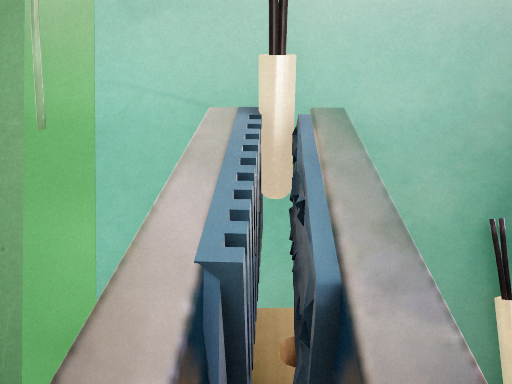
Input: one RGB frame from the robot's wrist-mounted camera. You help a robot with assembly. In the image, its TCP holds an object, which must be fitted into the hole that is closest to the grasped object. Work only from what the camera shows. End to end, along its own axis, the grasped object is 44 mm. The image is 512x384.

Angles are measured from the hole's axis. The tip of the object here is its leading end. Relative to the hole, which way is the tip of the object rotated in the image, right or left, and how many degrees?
Left, 3 degrees

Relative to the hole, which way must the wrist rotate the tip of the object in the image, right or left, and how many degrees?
Right, 3 degrees

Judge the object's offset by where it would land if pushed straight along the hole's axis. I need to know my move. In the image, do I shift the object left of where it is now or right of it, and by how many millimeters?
Right of it, 3.0 mm

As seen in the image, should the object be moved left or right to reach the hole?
Right

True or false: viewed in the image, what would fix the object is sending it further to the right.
True

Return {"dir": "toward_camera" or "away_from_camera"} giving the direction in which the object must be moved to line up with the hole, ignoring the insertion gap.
{"dir": "toward_camera"}

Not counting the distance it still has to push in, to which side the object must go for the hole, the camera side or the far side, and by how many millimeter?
To the camera side, 9.1 mm.

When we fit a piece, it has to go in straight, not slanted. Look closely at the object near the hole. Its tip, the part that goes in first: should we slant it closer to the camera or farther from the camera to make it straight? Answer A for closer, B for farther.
B
